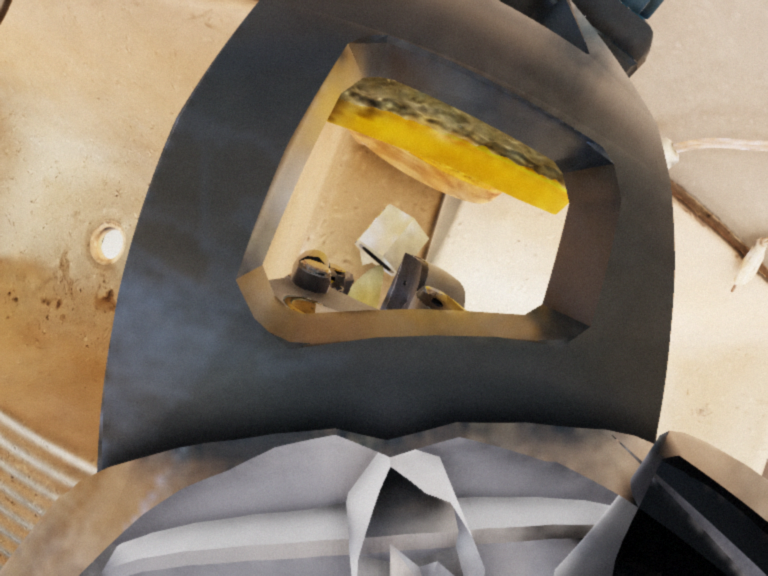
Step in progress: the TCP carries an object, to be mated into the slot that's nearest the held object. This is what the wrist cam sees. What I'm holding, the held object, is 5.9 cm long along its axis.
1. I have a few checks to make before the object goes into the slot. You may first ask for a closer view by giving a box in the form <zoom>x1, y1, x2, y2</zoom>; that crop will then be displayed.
<zoom>330, 210, 430, 310</zoom>
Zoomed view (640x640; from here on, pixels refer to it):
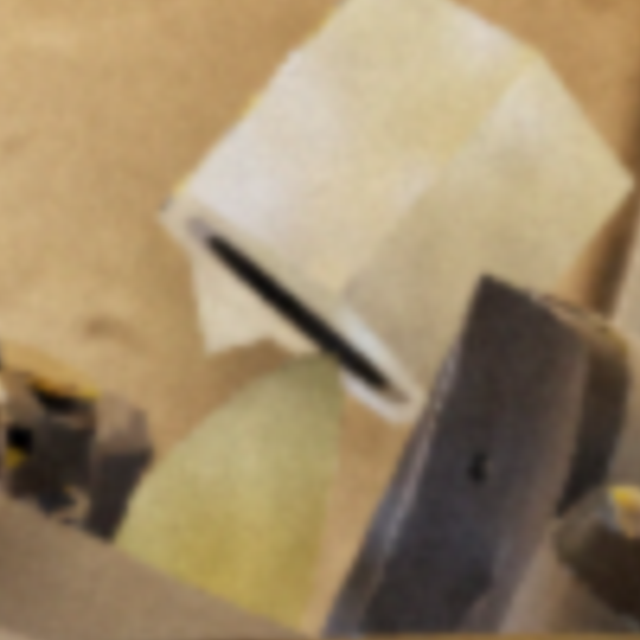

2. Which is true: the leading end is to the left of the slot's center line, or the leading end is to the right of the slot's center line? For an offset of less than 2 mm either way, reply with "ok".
Right

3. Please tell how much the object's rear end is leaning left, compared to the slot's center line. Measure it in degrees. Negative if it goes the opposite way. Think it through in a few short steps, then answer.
Leading end at (328, 352)
10 mm back along its center line: (266, 461)
If it were straight, that would be at (245, 453)
The difference has a component of 20.8 px right
At about 13.36 px/mm, that's 20.8 / 13.36 = 1.6 mm
Its rear end leans asin(1.6 / 10) = 9° that way, so its leading end points left
=> -9

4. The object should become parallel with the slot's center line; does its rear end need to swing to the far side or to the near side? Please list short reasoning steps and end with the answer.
If it were straight, the object would be seen about 79° from end-on
It's seen about 69° from end-on
Its rear end leans 79 - 69 = 10° to the near side, so its leading end points to the far side
=> Far side
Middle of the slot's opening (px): (295, 313)
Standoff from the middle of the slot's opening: 0.4 mm
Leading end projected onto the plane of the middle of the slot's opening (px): (331, 348)
